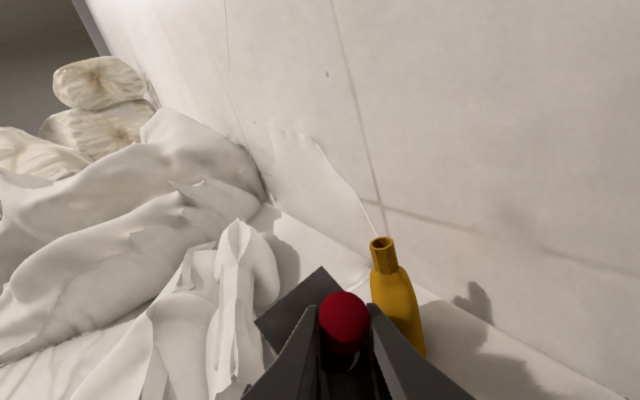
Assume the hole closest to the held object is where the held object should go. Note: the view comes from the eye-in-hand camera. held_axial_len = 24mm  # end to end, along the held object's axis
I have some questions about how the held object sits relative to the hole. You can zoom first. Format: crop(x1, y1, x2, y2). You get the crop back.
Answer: crop(240, 240, 400, 400)
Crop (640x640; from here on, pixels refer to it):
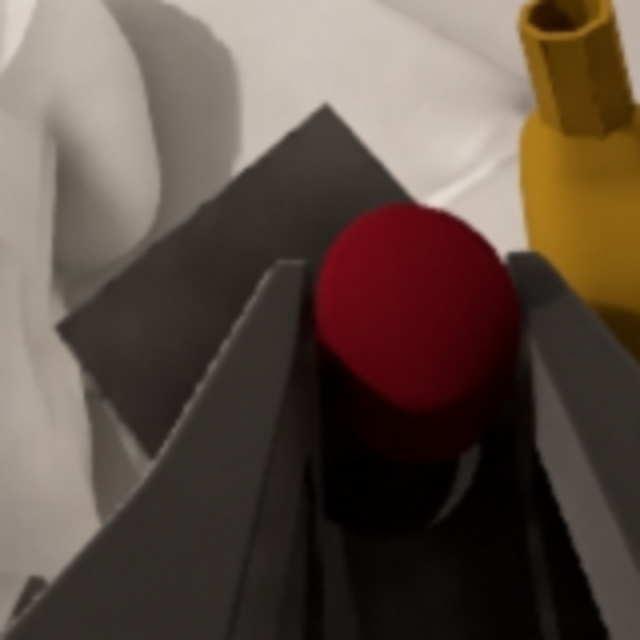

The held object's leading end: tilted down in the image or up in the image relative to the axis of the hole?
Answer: Up

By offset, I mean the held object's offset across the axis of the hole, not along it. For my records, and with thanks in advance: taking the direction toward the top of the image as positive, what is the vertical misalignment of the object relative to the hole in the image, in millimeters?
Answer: +4.7 mm

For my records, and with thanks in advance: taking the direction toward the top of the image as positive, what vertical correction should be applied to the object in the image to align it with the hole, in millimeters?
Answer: -4.7 mm

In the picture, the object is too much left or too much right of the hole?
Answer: Too much right

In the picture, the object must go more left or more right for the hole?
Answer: More left

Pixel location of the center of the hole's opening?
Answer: (373, 416)

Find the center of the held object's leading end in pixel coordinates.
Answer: (412, 354)

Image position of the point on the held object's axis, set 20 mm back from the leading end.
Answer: (436, 313)

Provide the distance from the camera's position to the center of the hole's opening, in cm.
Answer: 12.0 cm

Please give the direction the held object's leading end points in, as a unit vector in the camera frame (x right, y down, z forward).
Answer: [-0.03, 0.52, 0.85]

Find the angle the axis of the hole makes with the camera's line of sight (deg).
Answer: 9 degrees

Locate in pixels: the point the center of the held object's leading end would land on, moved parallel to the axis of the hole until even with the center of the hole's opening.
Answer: (408, 361)

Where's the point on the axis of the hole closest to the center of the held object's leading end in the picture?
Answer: (375, 411)

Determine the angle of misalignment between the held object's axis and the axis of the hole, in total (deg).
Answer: 2 degrees
